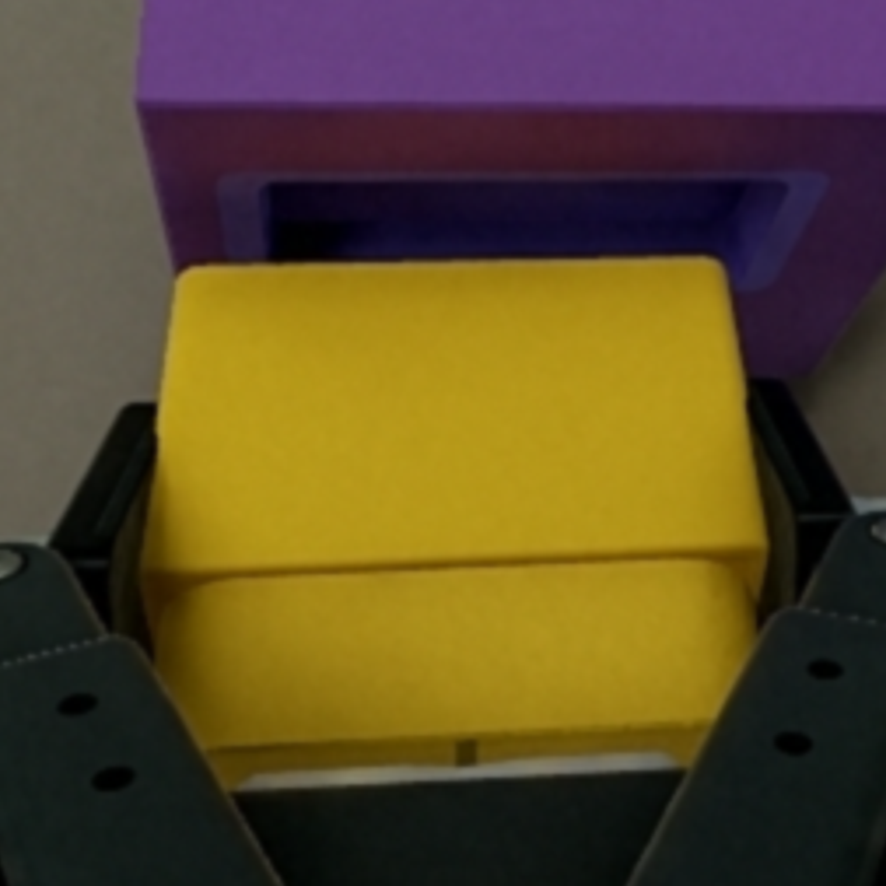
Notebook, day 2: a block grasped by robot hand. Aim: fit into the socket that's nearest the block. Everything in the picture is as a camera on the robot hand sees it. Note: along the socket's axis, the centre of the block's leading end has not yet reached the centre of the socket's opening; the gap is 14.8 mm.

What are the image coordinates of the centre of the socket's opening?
[521, 238]
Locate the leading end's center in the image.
[456, 347]
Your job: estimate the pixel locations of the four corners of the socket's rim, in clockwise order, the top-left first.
[256, 181], [794, 179], [739, 285], [268, 291]
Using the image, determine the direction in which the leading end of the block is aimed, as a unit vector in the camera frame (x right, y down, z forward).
[-0.10, -0.65, 0.76]
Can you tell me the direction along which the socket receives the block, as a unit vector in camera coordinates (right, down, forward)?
[-0.08, -0.86, 0.50]
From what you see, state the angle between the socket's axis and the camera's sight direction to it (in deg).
65
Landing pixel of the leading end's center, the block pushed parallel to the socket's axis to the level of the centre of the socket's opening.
[453, 234]
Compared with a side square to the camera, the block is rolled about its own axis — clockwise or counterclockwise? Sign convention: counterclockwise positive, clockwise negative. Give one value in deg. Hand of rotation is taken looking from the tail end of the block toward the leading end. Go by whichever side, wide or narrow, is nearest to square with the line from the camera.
-1
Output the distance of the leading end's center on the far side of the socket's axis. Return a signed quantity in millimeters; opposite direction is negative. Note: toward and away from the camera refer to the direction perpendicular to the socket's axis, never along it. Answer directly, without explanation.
-1.9
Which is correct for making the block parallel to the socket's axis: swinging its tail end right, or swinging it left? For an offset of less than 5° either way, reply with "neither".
neither
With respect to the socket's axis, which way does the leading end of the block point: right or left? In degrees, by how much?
0°
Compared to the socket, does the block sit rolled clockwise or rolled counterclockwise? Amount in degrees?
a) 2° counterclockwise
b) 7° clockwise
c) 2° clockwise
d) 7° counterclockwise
a
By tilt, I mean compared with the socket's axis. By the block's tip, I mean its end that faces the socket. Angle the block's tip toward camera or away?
toward
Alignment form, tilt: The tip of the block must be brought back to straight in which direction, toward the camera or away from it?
The tip must be brought back 19° toward the camera.
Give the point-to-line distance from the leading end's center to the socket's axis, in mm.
8.6
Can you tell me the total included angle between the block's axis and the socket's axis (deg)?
19
